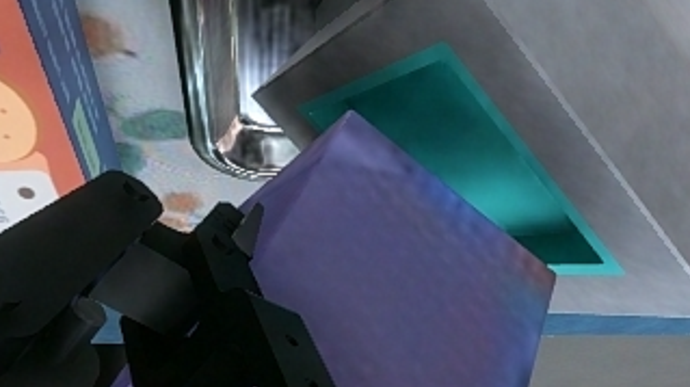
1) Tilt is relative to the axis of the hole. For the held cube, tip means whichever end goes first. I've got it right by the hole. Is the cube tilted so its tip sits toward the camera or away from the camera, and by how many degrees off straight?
Tip away from the camera, 14°
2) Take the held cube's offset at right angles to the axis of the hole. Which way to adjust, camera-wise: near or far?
Near.
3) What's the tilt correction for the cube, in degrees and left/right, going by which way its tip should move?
11° right
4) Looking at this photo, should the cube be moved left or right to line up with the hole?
It should be moved right.
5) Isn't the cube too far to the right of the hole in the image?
No
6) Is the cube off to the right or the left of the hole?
It's off to the left.
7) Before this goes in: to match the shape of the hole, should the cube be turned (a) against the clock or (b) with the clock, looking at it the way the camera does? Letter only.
b
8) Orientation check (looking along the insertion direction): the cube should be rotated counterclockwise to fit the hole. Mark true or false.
False
